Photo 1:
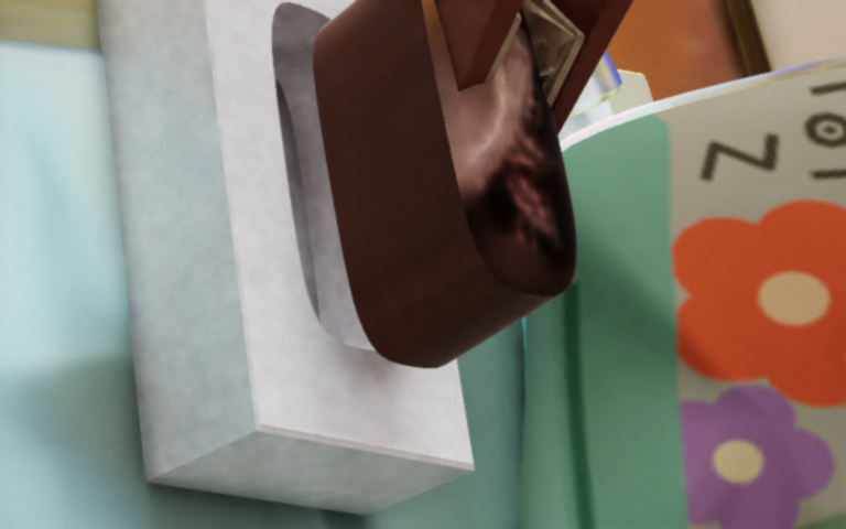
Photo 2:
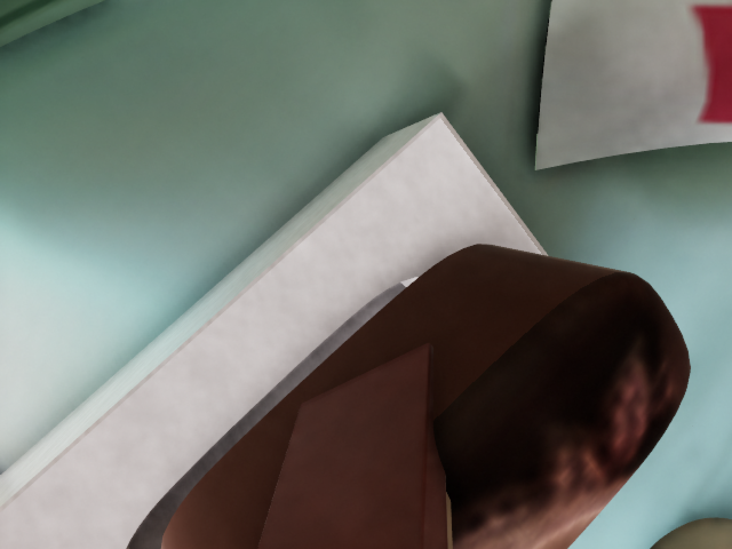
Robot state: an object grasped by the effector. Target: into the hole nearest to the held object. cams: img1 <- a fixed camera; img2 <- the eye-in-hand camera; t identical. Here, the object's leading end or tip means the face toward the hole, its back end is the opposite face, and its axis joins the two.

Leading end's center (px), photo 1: (382, 192)
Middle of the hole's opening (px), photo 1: (333, 172)
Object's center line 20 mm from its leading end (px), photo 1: (442, 148)
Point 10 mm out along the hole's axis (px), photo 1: (366, 153)
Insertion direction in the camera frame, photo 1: [-0.73, 0.36, 0.58]
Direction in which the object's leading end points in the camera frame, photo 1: [-0.62, 0.42, 0.66]
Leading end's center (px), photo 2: (363, 422)
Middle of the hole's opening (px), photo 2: (315, 449)
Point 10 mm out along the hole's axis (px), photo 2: (330, 464)
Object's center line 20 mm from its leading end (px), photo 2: (414, 467)
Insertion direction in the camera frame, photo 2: [-0.33, -0.03, 0.94]
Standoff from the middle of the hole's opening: 1.13 cm
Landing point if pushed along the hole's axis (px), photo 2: (344, 409)
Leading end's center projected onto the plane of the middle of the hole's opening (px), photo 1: (344, 212)
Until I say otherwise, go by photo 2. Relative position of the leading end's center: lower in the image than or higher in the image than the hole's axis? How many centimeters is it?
0.73 cm higher
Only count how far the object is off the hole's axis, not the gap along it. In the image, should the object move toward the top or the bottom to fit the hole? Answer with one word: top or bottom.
bottom
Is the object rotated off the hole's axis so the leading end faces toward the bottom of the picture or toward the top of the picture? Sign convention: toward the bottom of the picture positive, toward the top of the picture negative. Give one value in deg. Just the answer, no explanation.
-7
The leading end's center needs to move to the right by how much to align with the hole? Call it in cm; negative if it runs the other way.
-0.58
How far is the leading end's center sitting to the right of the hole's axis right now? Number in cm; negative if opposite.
+0.58
